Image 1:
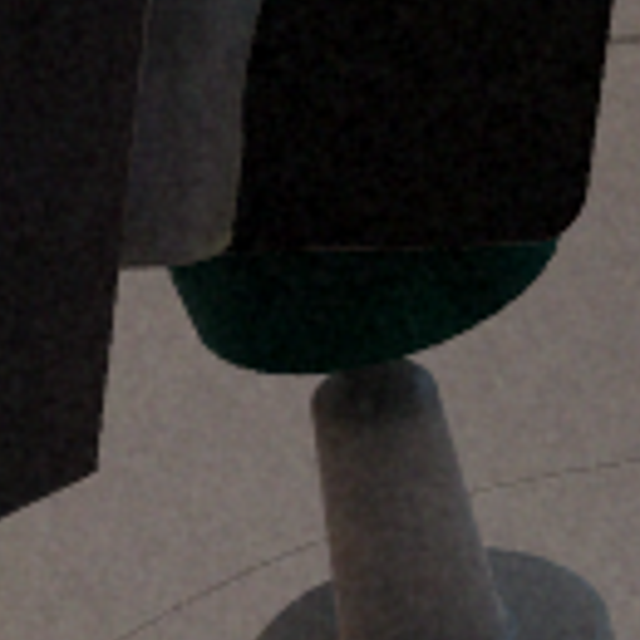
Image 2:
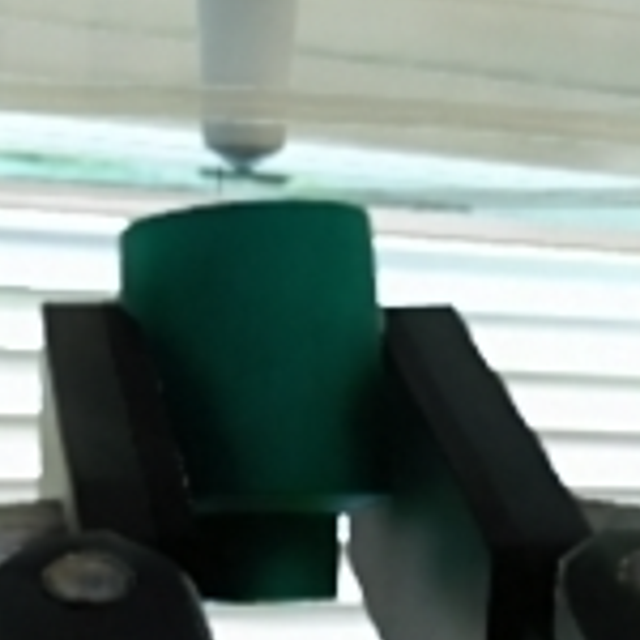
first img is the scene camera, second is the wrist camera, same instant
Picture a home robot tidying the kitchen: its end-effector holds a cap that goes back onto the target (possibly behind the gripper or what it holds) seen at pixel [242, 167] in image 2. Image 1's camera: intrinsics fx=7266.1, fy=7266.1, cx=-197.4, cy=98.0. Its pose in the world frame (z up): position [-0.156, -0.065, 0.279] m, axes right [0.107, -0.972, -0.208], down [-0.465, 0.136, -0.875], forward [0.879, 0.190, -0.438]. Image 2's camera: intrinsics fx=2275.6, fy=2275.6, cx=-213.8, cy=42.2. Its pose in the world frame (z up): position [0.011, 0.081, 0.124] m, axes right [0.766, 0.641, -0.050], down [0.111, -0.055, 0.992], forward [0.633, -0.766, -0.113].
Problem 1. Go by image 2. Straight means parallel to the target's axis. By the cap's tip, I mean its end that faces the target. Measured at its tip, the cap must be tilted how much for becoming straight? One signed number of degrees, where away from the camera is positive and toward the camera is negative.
-8°
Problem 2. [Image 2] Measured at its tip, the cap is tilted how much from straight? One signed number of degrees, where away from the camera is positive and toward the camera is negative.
+8°
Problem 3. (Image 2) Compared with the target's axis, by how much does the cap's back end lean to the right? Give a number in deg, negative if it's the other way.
5
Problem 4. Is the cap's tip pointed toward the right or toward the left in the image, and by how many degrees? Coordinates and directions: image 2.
Toward the left, 5°
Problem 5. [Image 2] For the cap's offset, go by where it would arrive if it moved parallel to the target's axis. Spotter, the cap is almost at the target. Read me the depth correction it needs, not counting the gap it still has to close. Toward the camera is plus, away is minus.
+1.9 mm
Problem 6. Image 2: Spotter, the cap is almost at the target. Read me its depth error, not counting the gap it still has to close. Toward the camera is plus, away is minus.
-1.9 mm
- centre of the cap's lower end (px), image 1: (380, 279)
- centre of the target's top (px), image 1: (367, 364)
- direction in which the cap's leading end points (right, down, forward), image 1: [0.36, 0.81, 0.46]
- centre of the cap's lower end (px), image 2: (242, 218)
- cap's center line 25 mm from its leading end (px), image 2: (262, 570)
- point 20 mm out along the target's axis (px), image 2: (235, 447)
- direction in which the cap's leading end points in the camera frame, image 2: [0.00, -0.96, 0.27]
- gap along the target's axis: 3.6 mm
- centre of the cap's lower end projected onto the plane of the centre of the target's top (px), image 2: (243, 168)
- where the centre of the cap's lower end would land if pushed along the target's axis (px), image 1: (393, 345)
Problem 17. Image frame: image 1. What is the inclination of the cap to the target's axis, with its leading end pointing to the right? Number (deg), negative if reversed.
9
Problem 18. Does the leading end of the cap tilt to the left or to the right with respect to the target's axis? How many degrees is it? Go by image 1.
right, 9 degrees
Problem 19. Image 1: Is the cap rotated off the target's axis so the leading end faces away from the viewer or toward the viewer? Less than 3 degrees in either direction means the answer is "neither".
neither
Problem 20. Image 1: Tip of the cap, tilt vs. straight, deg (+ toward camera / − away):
-2°
